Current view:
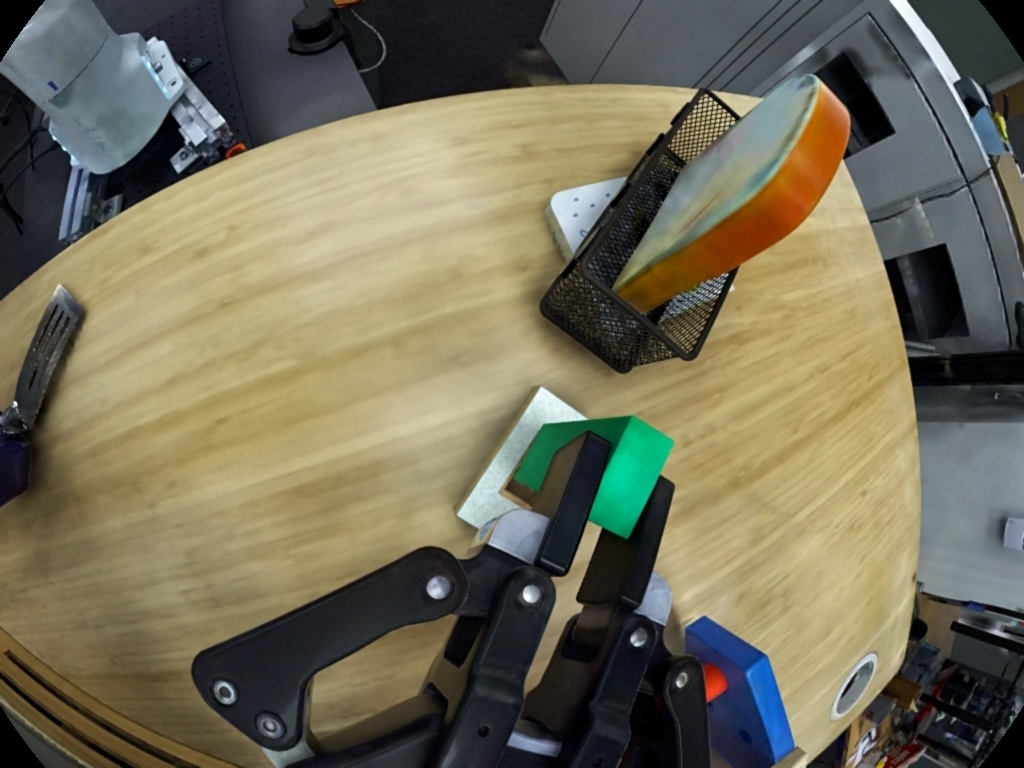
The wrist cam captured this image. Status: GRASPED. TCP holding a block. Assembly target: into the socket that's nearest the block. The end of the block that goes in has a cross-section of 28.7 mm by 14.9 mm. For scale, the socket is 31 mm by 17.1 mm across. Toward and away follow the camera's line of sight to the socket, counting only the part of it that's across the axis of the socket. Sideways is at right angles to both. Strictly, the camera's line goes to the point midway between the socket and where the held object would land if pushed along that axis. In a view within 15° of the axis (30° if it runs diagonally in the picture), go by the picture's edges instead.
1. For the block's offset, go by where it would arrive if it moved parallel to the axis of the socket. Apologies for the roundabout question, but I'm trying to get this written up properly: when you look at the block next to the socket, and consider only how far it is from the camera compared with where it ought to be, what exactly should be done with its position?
Move it farther from the camera

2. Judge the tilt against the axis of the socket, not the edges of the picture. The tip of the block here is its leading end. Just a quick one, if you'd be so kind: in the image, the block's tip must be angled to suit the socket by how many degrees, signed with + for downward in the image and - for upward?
-3°

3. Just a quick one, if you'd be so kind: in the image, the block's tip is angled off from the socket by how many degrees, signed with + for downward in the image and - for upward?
+3°

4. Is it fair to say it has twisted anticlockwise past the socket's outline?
Yes

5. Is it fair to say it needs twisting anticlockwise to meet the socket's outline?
No

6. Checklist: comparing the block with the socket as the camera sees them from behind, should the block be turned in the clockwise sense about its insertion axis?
Yes

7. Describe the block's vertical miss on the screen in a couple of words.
Too far up

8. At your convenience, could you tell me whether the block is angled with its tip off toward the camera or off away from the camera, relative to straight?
Away

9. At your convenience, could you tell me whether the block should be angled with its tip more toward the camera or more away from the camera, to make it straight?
Toward
